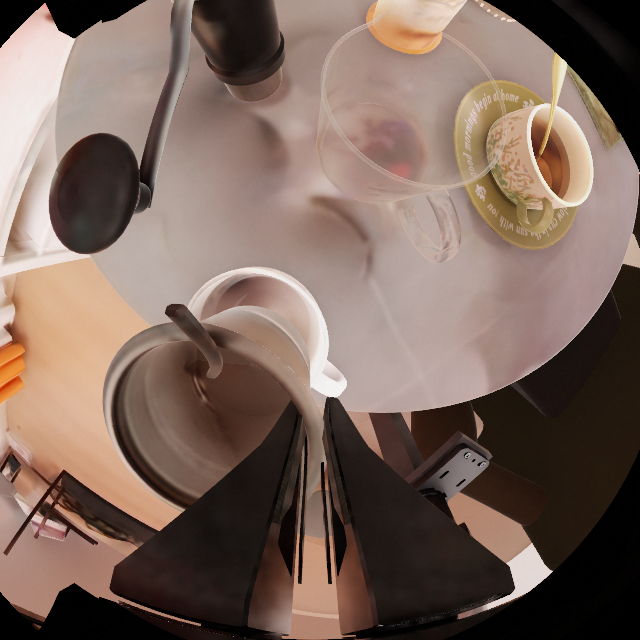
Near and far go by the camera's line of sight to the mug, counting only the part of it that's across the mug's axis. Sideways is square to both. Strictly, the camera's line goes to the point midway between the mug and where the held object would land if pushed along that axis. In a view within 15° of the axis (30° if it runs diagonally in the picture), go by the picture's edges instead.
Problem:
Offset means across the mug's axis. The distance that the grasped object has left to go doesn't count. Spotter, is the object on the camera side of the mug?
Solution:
No

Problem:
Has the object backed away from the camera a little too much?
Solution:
Yes

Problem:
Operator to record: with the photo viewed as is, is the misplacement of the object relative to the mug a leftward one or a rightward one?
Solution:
Rightward

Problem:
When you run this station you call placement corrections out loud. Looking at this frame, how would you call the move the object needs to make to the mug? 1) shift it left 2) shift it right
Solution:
1

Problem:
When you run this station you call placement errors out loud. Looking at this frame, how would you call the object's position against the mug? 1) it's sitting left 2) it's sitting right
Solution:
2

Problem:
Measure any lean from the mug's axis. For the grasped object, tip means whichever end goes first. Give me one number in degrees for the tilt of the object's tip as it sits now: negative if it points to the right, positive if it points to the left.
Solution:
-4°

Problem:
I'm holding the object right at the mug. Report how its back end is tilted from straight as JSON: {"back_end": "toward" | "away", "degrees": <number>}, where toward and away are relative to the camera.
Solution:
{"back_end": "toward", "degrees": 6}
